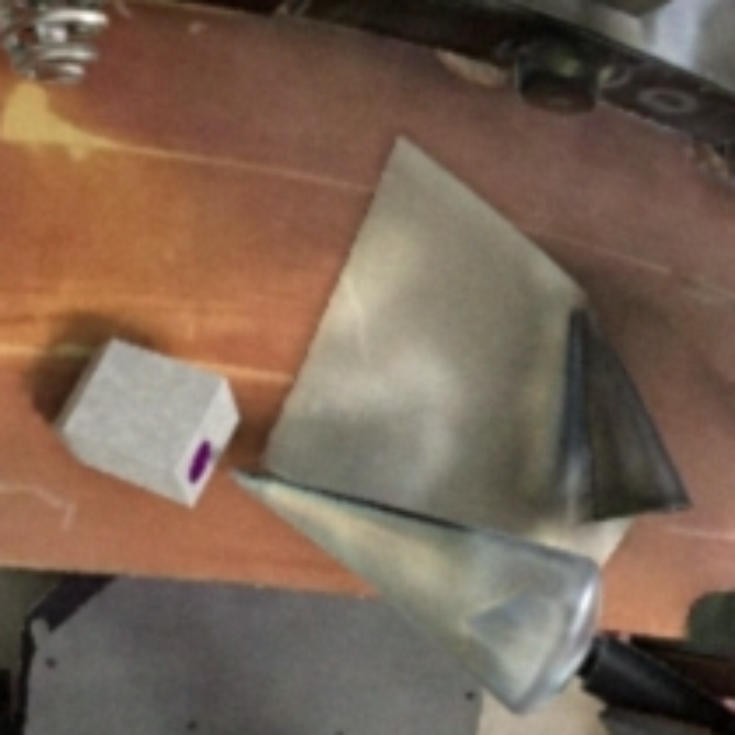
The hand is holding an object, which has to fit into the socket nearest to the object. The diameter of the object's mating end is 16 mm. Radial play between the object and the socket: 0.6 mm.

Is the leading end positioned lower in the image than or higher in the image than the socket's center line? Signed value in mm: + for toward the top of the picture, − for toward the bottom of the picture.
1
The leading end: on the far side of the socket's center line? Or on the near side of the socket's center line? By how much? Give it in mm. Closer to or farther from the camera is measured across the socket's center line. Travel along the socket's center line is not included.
Hard to tell from this view: somewhere between 7 mm to the near side and 11 mm to the far side. I'd look again from closer, or from another side.
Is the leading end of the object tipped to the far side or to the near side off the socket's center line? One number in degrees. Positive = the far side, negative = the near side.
-5
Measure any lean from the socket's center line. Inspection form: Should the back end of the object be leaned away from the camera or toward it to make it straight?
The back end should be leaned 5° toward the camera.
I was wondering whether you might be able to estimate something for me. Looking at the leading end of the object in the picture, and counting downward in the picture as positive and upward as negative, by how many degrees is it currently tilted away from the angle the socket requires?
-2°
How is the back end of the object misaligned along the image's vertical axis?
Tilted down
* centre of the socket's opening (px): [200, 462]
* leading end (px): [228, 471]
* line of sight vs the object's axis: 77°
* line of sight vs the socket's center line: 71°
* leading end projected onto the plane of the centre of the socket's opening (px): [199, 459]
